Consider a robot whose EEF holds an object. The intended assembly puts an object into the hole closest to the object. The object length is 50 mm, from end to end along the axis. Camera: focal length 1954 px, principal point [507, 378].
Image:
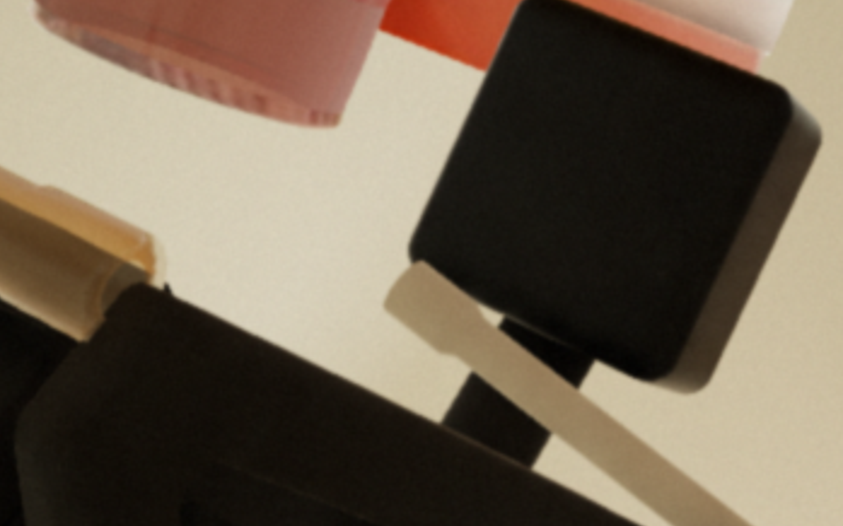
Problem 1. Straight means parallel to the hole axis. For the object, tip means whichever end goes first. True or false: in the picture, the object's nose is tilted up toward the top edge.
True
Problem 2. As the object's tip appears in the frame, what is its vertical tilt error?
Tip tilted up
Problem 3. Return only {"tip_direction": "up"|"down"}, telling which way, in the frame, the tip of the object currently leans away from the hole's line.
{"tip_direction": "up"}
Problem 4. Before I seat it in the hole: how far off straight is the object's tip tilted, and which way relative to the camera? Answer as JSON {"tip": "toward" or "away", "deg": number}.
{"tip": "toward", "deg": 11.0}
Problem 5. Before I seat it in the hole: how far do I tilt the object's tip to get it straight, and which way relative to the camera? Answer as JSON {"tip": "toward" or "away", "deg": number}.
{"tip": "away", "deg": 11.0}
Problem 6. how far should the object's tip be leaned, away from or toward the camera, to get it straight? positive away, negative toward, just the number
+11.0°
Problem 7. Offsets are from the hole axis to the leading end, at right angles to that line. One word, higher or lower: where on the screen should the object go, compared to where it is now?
lower
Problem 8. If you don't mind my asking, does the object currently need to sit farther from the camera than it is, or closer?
farther
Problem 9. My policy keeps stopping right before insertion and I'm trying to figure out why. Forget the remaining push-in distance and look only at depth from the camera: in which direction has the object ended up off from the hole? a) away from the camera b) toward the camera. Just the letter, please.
b
